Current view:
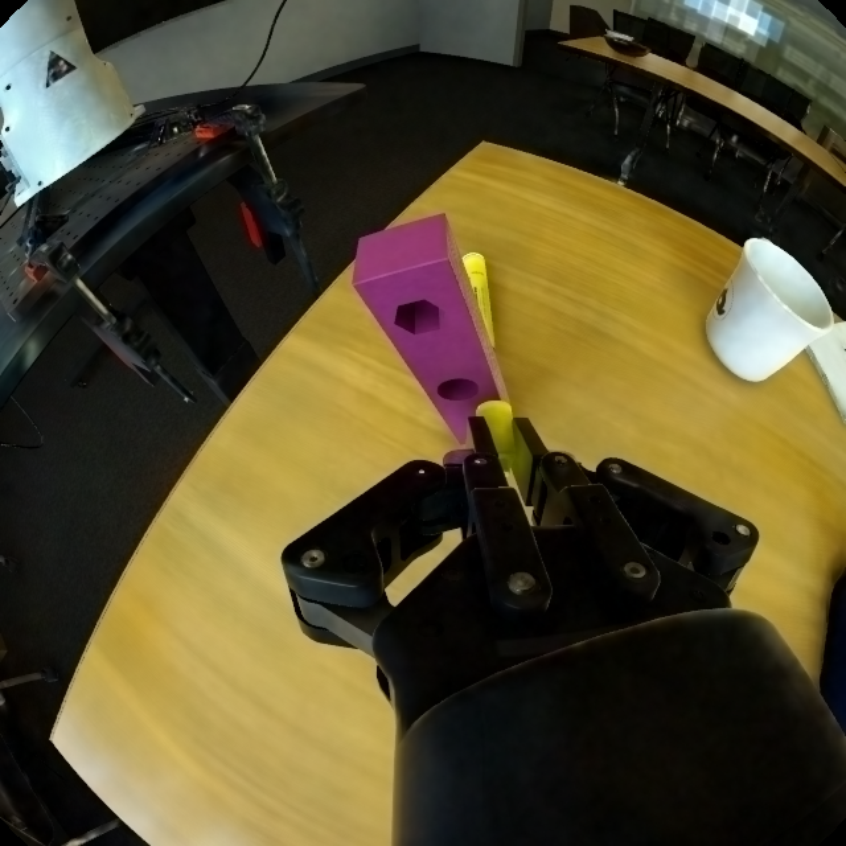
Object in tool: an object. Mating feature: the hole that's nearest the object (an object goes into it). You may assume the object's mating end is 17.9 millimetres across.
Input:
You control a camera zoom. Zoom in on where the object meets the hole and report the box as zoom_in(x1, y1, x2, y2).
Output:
zoom_in(380, 320, 580, 520)
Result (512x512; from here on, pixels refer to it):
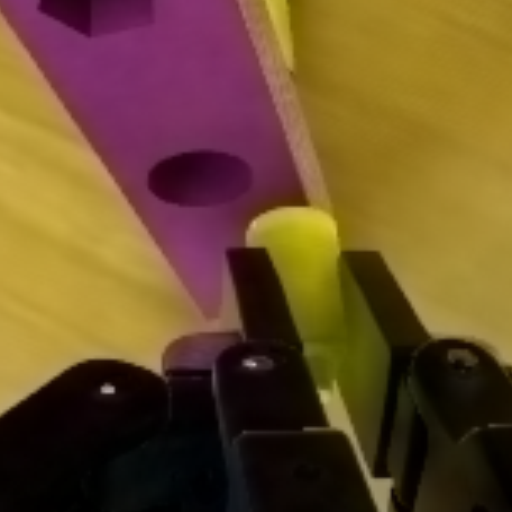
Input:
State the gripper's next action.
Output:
Tilt the object's tail end 3° farther from the camera, pivoting on its leading end. Shift the object 15 mm left and 5 mm closer to the camera. Then slide it straight in.
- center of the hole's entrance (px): x=200, y=180
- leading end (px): x=291, y=230
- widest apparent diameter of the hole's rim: 108 px
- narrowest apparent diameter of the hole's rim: 56 px
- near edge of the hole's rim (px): x=196, y=150
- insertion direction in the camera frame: [0.00, -0.90, 0.44]
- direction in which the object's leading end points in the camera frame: [0.01, -0.87, 0.49]
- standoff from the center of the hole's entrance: 9 mm
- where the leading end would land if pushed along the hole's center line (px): x=286, y=187
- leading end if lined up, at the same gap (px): x=202, y=223
